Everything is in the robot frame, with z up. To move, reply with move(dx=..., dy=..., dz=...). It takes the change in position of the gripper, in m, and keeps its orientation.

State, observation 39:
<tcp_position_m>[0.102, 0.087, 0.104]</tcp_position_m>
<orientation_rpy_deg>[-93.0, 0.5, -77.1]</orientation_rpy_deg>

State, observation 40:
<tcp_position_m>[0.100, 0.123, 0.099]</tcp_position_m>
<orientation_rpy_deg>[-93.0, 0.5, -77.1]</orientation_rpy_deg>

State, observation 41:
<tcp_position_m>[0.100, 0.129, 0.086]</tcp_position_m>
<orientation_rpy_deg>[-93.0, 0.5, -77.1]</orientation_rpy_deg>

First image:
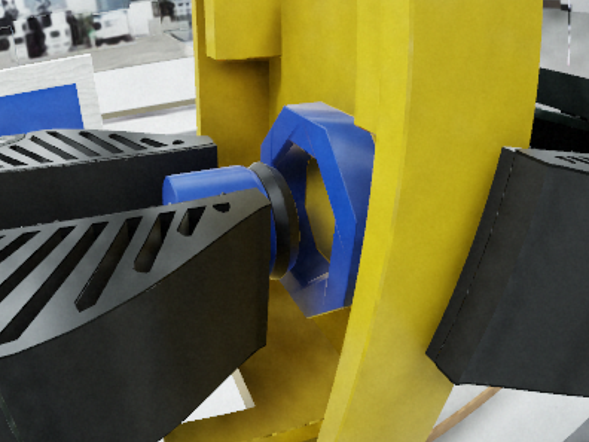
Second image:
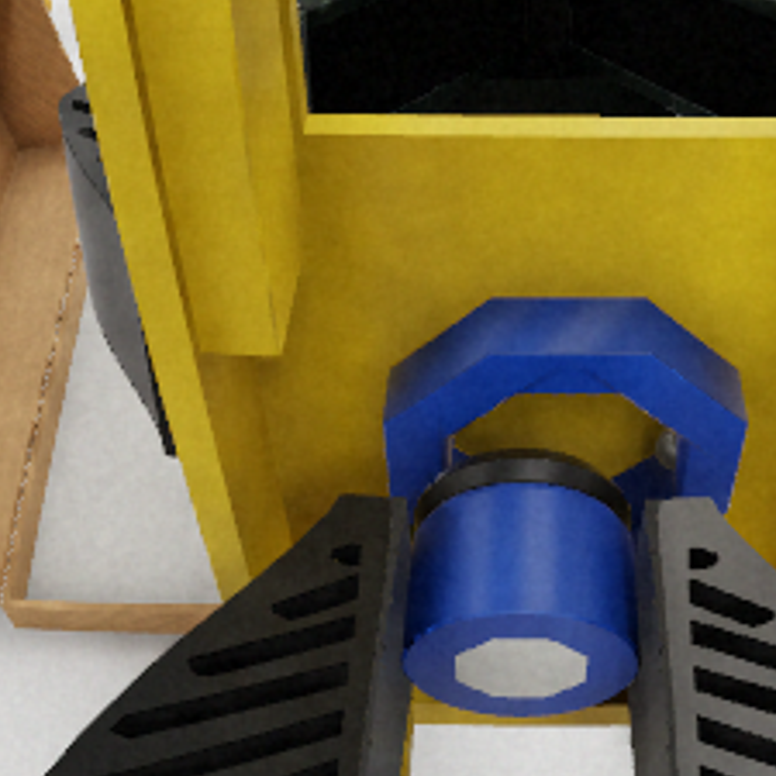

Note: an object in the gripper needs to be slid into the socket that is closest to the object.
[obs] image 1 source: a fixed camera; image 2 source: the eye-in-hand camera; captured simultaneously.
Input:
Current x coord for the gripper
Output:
0.100 m

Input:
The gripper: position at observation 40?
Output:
[0.100, 0.123, 0.099]
